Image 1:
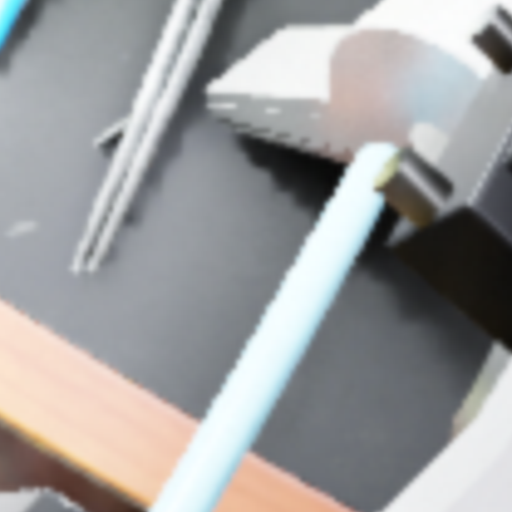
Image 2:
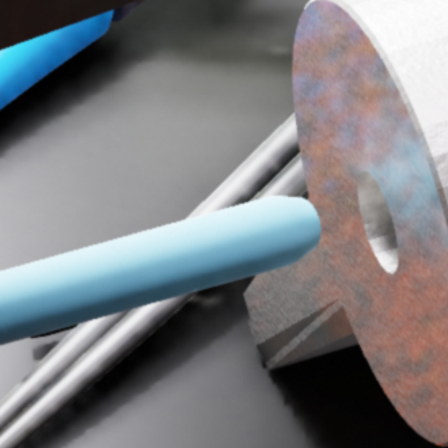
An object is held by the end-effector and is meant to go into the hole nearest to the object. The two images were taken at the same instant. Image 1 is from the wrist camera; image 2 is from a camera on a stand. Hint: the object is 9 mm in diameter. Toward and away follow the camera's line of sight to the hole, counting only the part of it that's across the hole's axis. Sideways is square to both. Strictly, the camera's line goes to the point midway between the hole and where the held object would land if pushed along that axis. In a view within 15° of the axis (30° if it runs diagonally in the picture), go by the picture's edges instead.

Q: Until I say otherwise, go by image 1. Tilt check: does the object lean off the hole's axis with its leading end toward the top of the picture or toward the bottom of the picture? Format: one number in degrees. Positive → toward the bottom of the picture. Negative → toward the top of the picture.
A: -14

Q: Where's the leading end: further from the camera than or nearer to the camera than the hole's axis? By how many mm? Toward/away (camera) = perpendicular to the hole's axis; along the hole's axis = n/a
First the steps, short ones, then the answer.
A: Image 1: leading end at [383, 155], hole at [437, 151]
Image 2: leading end at [304, 224], hole at [377, 222]
Let g be the gap along the axis, d the offset away from image 1's camera, and s the offset downward in image 1
s ≈ -6.7 mm
In image 1 it looks 8.2 mm out along the axis: 0.86 g + 0.51 d + 0.01 s = 8.2
In image 2 it looks -2.4 mm across the axis (down is positive): 0.66 d + 0.75 s = -2.4
Solving: g = 7.3 mm, d = 4.0 mm
Answer: Further, 4.0 mm

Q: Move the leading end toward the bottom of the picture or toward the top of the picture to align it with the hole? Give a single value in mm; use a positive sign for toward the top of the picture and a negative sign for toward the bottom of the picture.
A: -6.7

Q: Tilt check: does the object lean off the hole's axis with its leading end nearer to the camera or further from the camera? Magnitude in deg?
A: Further, 16 deg

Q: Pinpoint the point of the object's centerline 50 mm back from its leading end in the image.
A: [279, 342]

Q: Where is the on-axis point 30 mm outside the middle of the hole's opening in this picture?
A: [336, 247]

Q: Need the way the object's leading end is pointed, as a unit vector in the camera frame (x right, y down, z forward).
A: [0.42, -0.57, 0.71]

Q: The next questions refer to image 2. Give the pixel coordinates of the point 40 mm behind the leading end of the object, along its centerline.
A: [47, 295]

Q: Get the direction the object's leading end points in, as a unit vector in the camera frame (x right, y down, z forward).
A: [0.75, -0.21, 0.62]

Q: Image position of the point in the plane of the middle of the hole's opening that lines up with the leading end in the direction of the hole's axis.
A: [357, 208]

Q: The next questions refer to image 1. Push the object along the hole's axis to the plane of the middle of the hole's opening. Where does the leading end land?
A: [406, 133]

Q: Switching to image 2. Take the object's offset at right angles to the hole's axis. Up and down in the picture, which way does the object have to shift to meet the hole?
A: Down

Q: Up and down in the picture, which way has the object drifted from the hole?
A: Up

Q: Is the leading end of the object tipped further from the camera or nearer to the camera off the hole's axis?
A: Further

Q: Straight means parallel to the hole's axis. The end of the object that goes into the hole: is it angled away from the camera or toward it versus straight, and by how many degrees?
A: Away from the camera, 21°
